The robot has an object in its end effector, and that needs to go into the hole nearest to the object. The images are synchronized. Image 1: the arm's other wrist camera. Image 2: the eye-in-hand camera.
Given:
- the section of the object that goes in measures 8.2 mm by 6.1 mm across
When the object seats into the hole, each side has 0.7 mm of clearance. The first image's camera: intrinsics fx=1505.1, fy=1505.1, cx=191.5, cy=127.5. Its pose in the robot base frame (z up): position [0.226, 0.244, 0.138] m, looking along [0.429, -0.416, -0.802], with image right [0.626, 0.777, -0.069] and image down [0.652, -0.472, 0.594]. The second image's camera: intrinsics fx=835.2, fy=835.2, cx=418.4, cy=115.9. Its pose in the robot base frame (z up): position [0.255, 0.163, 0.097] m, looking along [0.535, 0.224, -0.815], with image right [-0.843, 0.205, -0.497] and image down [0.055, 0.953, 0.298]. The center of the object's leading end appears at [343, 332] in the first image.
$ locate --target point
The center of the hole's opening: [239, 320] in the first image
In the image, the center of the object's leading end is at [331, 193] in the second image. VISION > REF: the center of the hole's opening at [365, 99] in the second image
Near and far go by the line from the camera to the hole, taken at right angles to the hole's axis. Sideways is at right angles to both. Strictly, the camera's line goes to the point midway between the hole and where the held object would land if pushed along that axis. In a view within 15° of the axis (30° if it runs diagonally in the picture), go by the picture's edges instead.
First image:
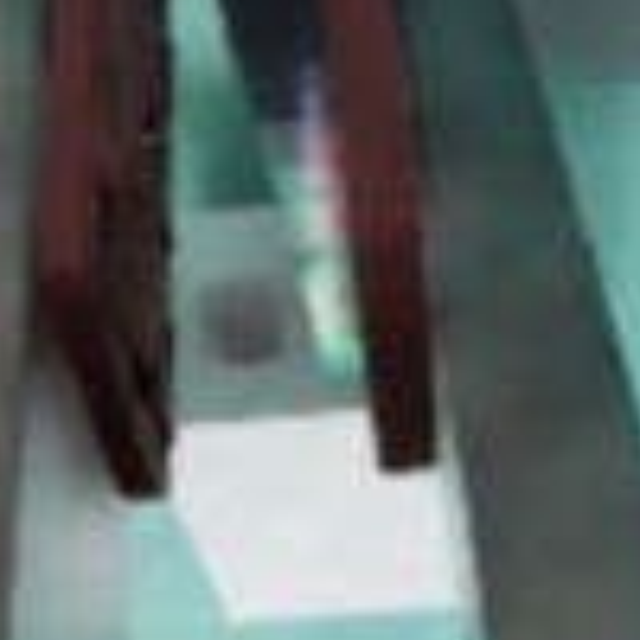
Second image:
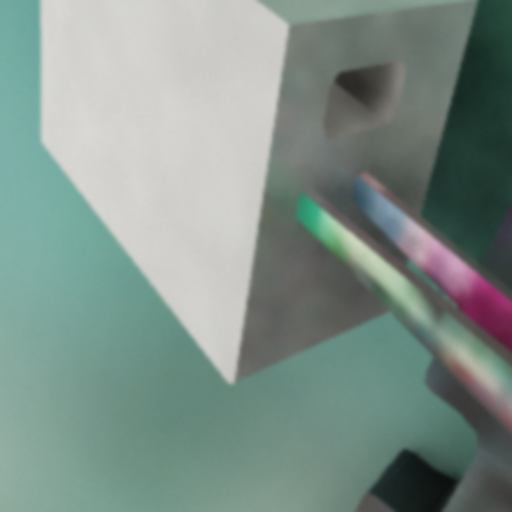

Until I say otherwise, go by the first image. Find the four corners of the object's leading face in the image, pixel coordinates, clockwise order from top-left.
[323, 296], [357, 293], [363, 369], [328, 372]
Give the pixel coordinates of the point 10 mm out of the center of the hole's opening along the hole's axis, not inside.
[222, 267]
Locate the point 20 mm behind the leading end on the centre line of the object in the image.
[319, 213]
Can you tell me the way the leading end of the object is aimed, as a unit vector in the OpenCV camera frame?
[0.18, 0.60, 0.78]
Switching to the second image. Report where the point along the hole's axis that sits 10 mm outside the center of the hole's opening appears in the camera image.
[432, 151]
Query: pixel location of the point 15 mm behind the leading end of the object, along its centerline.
[430, 282]
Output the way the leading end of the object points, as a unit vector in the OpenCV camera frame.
[-0.66, -0.49, 0.57]
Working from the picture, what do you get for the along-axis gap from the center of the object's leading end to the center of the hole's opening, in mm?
0.9
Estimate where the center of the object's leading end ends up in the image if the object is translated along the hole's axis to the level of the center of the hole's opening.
[325, 188]
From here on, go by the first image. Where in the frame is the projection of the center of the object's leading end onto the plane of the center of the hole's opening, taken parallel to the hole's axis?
[344, 336]
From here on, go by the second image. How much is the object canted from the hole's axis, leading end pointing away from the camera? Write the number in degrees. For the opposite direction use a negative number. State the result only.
-1
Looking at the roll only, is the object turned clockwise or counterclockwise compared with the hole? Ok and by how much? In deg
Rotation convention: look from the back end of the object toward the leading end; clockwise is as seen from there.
0°
